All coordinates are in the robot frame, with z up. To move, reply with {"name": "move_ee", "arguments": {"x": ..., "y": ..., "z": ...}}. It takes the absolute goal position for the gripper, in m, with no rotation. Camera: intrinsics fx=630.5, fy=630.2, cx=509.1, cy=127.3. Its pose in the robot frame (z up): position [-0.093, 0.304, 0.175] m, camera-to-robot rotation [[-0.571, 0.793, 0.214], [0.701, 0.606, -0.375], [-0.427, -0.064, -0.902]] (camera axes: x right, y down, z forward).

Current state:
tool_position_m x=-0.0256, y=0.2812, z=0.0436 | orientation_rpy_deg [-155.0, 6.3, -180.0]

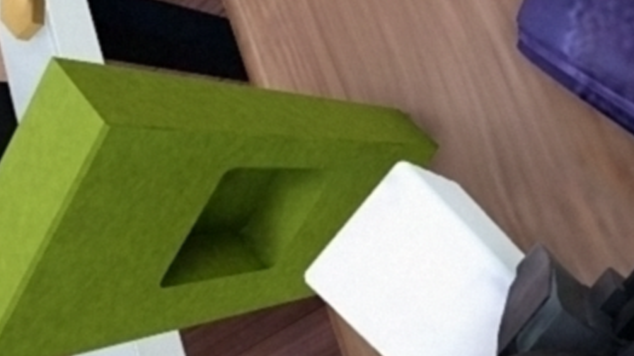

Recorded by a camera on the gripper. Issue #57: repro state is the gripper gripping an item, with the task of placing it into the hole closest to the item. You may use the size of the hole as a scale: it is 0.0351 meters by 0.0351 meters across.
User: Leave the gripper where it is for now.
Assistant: {"name": "move_ee", "arguments": {"x": -0.0256, "y": 0.2812, "z": 0.0436}}
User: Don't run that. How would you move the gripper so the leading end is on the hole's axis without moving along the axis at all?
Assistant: {"name": "move_ee", "arguments": {"x": -0.0058, "y": 0.2815, "z": 0.0541}}
